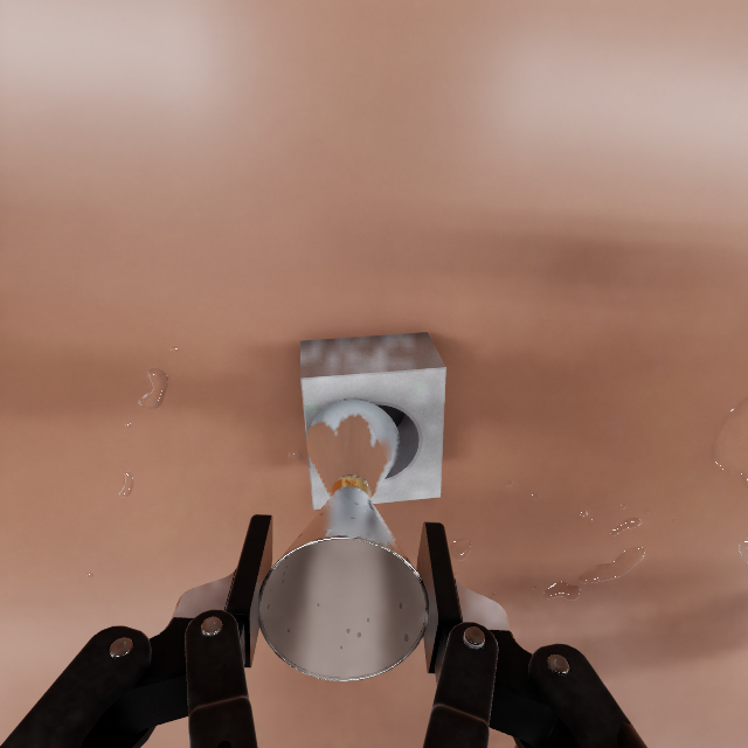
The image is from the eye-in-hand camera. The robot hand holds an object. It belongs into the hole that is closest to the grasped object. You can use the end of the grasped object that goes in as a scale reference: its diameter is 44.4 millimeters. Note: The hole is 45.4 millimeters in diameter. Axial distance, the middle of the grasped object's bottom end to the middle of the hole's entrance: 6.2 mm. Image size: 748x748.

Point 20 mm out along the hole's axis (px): (378, 469)
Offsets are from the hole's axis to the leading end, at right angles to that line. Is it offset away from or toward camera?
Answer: Toward
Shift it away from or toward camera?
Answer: Away
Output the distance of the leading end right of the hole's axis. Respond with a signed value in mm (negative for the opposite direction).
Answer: -9.6
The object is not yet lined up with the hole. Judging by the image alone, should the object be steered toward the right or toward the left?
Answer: Toward the right
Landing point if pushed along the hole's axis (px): (352, 436)
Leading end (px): (353, 443)
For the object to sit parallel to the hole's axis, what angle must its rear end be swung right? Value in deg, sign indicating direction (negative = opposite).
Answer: +4.5
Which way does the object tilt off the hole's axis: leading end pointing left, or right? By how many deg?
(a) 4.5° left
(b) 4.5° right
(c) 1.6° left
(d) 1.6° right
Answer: b
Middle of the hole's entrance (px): (373, 444)
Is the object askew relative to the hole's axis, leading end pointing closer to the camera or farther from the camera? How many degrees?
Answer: Farther, 12.1°
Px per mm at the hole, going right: 2.0
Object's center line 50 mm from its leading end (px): (350, 495)
